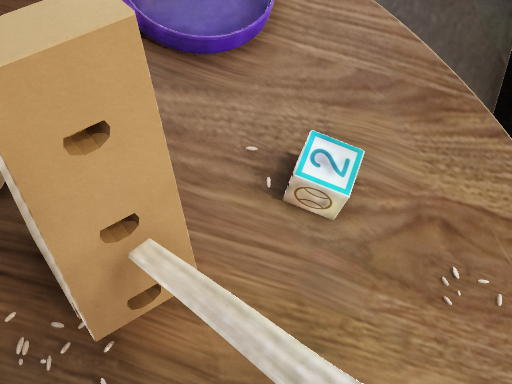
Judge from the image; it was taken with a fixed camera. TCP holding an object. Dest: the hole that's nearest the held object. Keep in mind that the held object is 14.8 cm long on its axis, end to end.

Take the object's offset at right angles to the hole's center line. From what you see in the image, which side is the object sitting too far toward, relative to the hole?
The right
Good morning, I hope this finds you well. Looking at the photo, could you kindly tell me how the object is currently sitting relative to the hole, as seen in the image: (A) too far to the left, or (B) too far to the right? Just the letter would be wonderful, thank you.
B
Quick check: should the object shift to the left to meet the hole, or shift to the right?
It should shift to the left.
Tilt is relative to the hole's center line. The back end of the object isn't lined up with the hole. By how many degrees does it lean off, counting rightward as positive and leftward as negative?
+12°
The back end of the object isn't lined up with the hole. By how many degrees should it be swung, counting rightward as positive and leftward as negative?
-12°
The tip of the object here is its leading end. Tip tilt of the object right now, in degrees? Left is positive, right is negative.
+12°
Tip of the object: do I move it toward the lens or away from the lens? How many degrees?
Toward the lens, 4°
